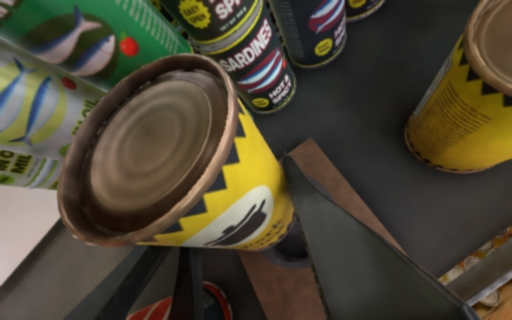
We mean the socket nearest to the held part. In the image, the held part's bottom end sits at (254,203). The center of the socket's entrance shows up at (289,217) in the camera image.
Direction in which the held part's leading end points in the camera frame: [0.33, 0.40, 0.85]

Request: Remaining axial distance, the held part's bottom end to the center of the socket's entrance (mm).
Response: Can't tell exactly from this far: roughly 15 to 30 mm. A closer look would settle it.
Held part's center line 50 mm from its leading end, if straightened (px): (203,197)
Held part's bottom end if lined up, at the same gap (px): (278,218)
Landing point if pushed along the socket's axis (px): (267,205)

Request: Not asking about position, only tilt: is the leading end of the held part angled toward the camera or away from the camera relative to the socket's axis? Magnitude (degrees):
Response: Away, 3.9°

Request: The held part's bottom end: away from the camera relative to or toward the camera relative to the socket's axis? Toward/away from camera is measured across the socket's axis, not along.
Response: Away

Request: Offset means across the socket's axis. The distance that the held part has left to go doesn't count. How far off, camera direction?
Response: 16 mm too far from the camera.

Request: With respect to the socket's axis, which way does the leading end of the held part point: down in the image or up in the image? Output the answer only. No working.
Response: Down
